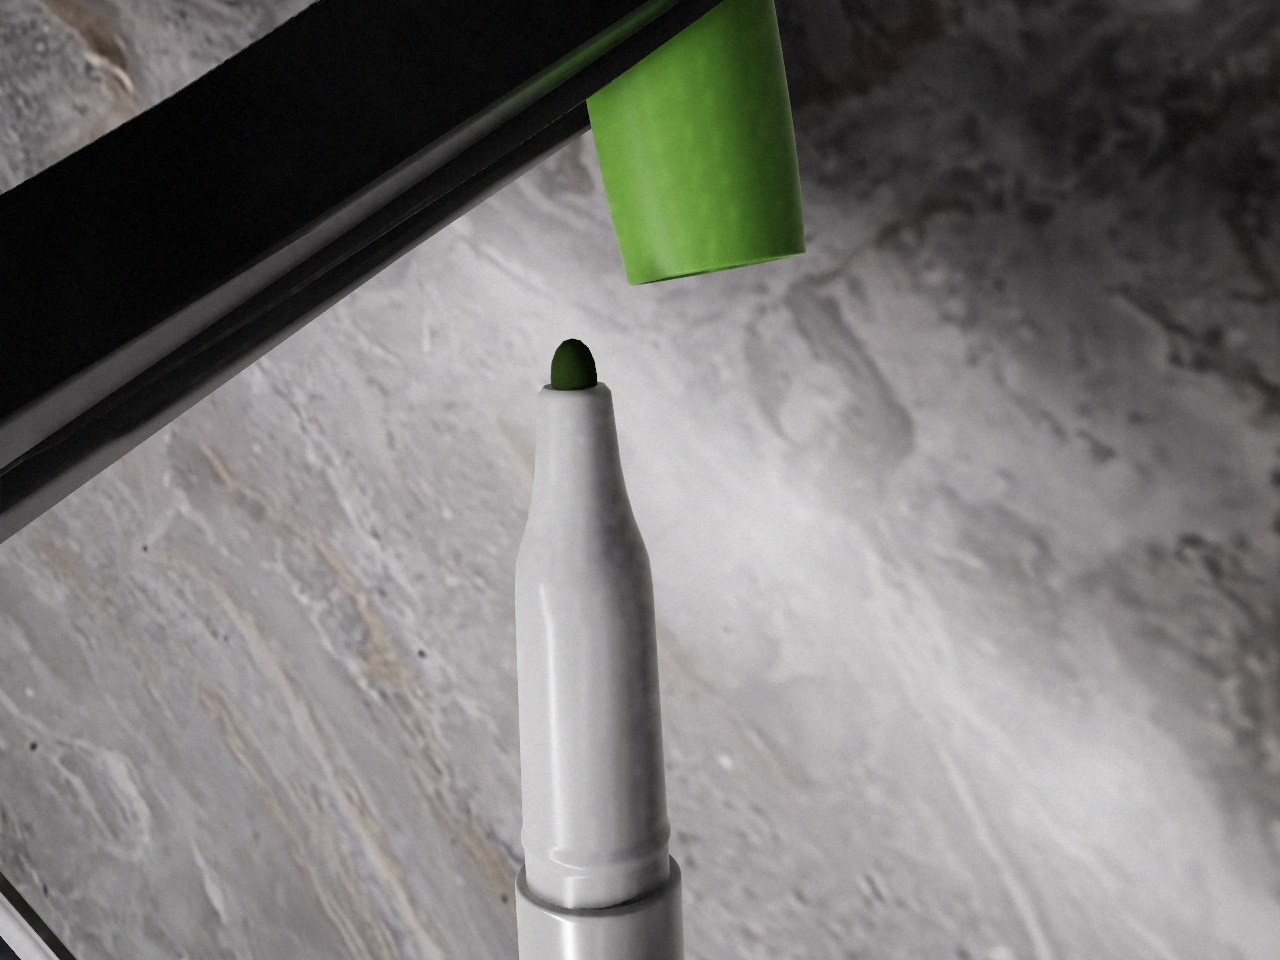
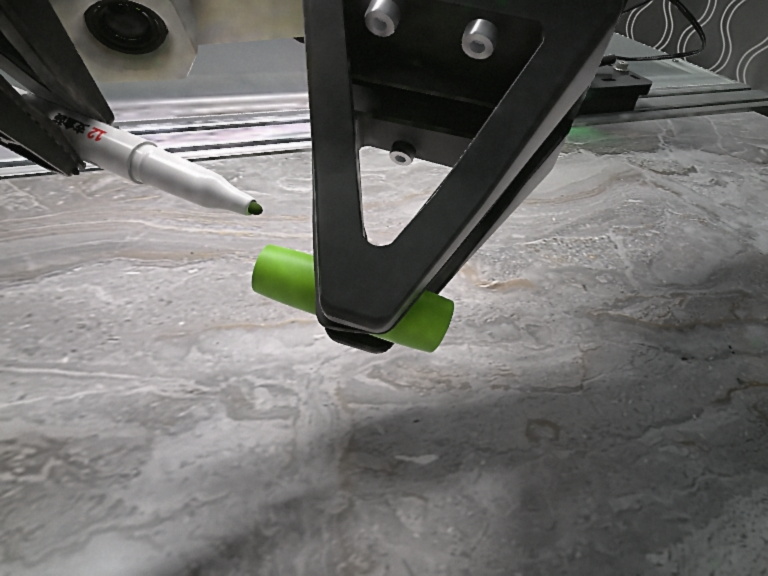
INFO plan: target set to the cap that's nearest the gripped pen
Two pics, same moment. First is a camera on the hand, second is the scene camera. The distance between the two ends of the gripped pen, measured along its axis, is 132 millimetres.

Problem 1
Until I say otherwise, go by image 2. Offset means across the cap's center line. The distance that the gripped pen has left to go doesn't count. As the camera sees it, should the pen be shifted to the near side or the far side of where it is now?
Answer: the far side

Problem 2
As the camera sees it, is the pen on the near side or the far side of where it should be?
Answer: the near side

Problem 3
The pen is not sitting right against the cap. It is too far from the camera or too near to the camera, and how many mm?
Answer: Too near to the camera, by 4.2 mm.

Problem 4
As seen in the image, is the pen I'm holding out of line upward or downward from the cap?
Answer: upward

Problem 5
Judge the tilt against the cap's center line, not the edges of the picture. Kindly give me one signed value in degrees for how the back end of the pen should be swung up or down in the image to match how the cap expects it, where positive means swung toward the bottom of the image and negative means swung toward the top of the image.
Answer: +5°

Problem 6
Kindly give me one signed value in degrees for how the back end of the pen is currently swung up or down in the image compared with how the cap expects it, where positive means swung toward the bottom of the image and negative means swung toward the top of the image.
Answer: -5°

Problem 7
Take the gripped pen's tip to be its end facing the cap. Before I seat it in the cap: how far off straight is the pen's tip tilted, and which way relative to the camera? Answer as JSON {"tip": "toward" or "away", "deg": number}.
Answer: {"tip": "toward", "deg": 9}

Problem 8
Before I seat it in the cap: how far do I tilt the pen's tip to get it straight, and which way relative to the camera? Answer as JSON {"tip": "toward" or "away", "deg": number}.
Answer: {"tip": "away", "deg": 9}

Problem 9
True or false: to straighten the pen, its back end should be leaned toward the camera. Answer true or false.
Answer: true
